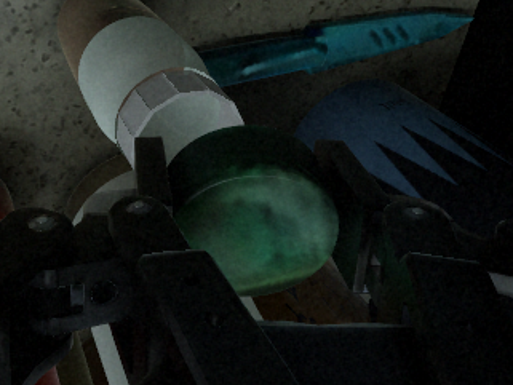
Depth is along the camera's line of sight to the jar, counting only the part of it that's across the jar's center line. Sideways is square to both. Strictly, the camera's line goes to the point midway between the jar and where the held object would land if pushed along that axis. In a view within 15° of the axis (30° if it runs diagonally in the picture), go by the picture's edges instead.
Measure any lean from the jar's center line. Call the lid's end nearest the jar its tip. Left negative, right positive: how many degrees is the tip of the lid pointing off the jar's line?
17°

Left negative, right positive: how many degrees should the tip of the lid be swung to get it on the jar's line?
-17°

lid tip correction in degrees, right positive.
-17

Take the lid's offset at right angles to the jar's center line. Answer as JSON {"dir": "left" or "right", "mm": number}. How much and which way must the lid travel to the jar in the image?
{"dir": "left", "mm": 3.8}

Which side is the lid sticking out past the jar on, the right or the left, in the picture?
right

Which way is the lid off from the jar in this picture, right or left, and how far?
Right, 3.8 mm
